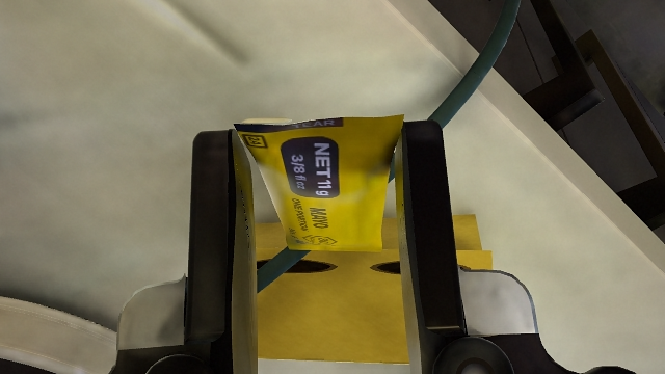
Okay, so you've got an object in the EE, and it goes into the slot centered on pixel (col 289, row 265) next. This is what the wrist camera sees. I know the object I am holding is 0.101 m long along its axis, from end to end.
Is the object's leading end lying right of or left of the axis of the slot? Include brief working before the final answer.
Leading end at (335, 250), slot at (289, 265)
Gap along the axis ≈ 29.5 mm
Pushed straight in, it lands at (345, 264)
Its miss has a component of 56.1 px right
Scale that way ≈ 2.73 px/mm
Offset = 56.1 / 2.73 = 20.5 mm
Answer: Right
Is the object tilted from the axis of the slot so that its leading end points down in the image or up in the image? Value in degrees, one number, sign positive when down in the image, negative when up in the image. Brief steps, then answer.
Leading end at (335, 250)
50 mm back along its center line: (329, 203)
If it were straight, that would be at (309, 213)
The difference has a component of 9.7 px up in the image
At about 4.01 px/mm, that's 9.7 / 4.01 = 2.4 mm
Its back end leans asin(2.4 / 50) = 3° that way, so its leading end points down in the image
Answer: 3
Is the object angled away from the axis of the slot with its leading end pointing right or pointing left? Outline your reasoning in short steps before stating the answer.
Leading end at (335, 250)
50 mm back along its center line: (329, 203)
If it were straight, that would be at (309, 213)
The difference has a component of 19.7 px right
At about 4.09 px/mm, that's 19.7 / 4.09 = 4.8 mm
Its back end leans asin(4.8 / 50) = 6° that way, so its leading end points left
Answer: Left
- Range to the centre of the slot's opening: 23.5 cm
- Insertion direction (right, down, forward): [0.13, 0.27, 0.95]
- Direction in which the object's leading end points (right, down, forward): [0.03, 0.32, 0.95]
